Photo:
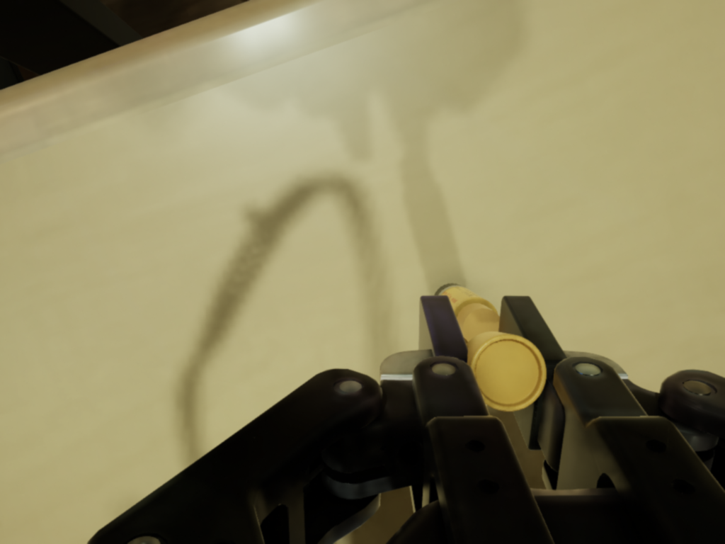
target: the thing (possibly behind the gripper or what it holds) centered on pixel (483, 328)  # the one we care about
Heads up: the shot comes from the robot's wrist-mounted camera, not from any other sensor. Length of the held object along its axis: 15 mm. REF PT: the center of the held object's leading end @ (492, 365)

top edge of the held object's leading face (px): (492, 331)
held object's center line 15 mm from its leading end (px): (508, 372)
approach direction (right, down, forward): [0.00, -0.07, 1.00]
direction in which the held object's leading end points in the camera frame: [-0.01, 0.05, 1.00]
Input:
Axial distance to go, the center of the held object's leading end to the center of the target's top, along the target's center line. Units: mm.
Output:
Hard to tell when looking along the axis: roughly 33 to 53 mm. A side view would help.
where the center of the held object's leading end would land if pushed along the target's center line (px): (463, 334)
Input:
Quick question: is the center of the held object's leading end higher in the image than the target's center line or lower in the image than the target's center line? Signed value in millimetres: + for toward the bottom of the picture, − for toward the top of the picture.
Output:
1.8
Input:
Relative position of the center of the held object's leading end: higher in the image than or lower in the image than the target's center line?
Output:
lower
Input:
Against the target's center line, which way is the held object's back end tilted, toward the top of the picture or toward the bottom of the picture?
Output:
up
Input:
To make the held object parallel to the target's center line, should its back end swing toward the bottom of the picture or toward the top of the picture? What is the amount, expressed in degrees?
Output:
down, 7°
